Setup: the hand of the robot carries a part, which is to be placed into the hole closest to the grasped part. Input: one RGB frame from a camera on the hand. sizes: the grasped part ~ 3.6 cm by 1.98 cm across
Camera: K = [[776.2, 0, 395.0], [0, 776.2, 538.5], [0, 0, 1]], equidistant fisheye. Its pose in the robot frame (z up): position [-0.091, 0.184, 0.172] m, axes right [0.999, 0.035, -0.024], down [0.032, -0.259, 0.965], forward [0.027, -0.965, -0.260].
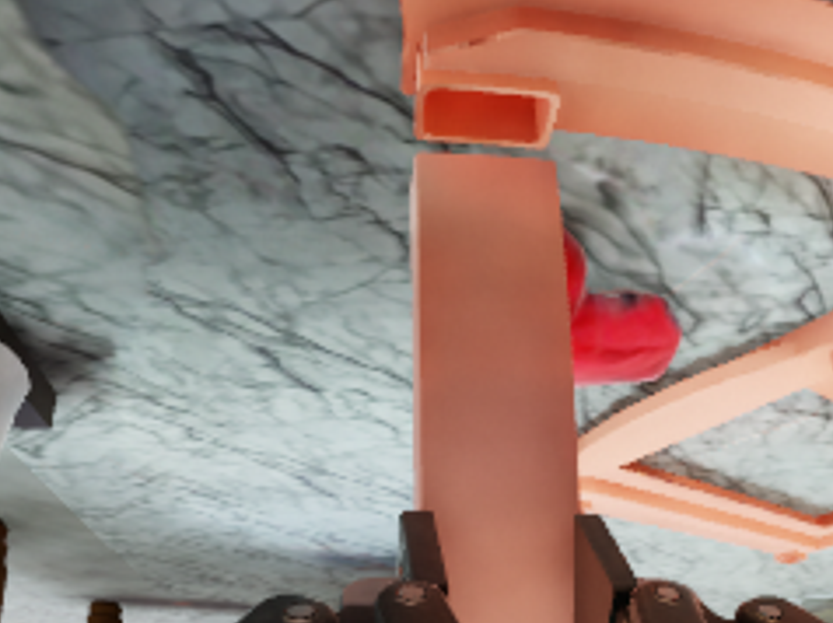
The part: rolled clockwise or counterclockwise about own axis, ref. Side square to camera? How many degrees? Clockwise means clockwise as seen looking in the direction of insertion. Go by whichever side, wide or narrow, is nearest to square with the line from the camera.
clockwise, 10°
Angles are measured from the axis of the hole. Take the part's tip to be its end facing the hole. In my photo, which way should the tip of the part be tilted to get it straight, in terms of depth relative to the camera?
Away from the camera
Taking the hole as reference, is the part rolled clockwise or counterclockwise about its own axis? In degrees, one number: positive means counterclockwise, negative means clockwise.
-1
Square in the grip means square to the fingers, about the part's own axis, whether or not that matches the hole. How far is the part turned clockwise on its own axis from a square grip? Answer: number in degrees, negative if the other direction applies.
0
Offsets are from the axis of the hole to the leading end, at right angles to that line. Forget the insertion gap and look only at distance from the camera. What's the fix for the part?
Move it away from the camera.
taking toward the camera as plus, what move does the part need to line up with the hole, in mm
-7.3 mm
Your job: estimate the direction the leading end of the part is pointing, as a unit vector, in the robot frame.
[-0.03, 0.15, -0.99]
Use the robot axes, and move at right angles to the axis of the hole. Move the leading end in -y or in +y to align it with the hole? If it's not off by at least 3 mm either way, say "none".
-y
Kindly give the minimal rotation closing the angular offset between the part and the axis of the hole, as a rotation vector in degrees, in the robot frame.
[-8, -2, 0]
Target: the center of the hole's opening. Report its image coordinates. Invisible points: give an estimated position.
(486, 116)
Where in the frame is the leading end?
(481, 176)
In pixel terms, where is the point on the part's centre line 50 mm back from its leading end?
(490, 351)
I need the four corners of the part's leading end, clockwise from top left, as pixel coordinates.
(415, 152), (557, 160), (541, 199), (410, 193)
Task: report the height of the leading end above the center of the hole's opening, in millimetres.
31.0 mm
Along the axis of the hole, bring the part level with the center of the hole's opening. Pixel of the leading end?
(477, 98)
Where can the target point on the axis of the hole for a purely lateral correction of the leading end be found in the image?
(490, 193)
